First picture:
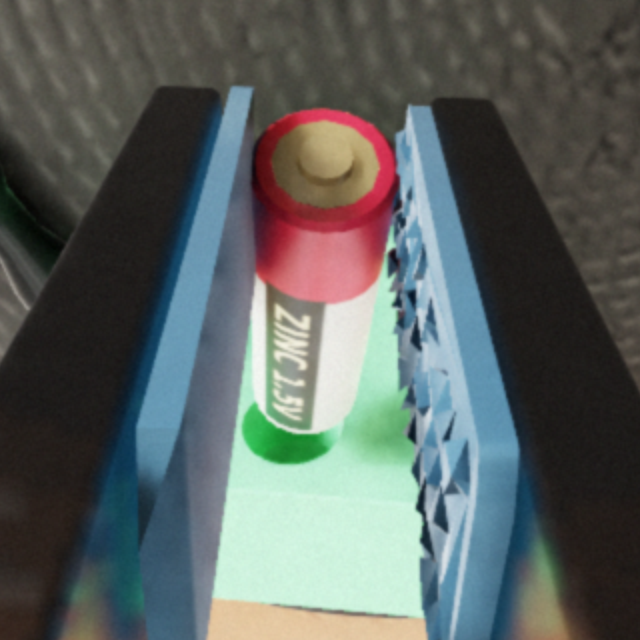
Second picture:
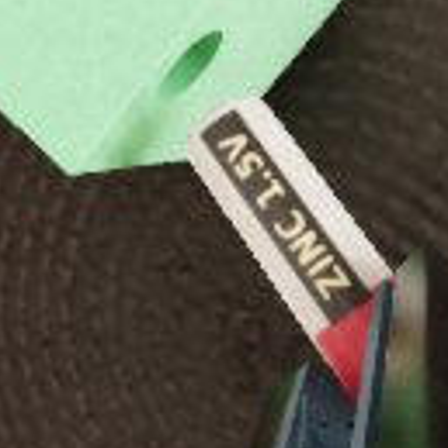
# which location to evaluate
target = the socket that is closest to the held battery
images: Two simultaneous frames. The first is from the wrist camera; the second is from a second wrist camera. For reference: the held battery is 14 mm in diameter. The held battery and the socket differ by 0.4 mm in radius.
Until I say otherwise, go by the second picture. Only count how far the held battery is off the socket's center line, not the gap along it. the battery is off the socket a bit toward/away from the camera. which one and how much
toward, 1.4 mm
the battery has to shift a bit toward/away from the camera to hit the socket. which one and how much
away, 1.4 mm
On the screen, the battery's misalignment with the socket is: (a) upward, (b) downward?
(b) downward
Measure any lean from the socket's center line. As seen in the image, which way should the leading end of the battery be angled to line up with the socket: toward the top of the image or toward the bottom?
bottom
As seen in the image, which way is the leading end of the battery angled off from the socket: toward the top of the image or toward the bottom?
top
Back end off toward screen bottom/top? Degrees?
Toward screen bottom, 11.3°
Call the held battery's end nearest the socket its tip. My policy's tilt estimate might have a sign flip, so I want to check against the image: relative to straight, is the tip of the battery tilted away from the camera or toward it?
The tip is tilted away from the camera.
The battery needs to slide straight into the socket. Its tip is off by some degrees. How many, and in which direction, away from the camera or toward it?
14.9 degrees, away from the camera.
